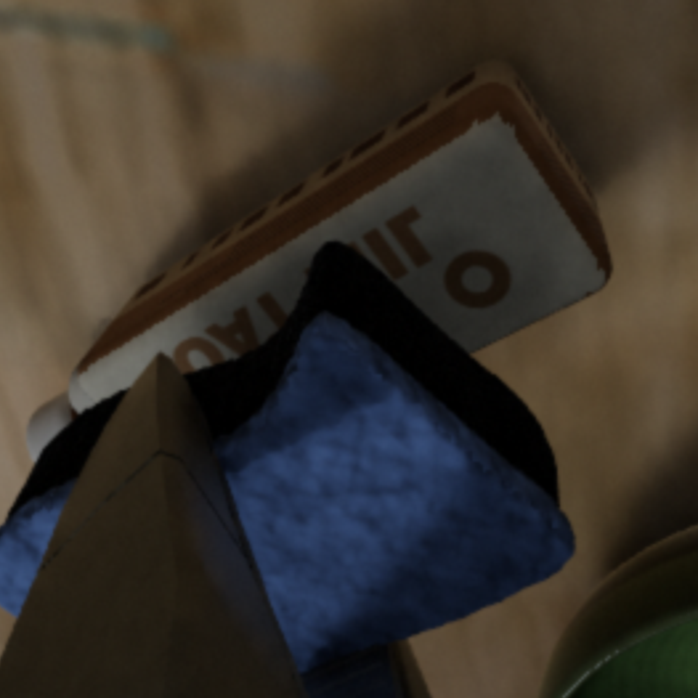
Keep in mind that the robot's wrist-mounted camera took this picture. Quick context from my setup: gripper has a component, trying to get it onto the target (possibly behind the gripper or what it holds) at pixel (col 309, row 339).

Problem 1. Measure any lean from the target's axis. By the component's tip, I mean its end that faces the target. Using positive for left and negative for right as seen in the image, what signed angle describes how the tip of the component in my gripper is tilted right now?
6°
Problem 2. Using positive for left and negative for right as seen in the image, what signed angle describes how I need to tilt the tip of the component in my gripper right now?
-6°
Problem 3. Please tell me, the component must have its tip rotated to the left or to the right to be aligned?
To the right.
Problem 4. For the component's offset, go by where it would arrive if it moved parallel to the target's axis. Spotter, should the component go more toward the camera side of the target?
Yes
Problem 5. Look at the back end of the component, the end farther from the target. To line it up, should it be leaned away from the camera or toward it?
Away
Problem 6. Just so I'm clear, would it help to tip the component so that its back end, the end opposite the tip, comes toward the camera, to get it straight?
No
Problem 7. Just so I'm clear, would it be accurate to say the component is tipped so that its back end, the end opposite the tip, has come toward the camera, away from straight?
Yes
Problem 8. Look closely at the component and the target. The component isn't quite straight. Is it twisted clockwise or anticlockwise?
anticlockwise
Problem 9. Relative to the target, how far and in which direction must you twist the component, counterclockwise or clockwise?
Twist it 7° clockwise.
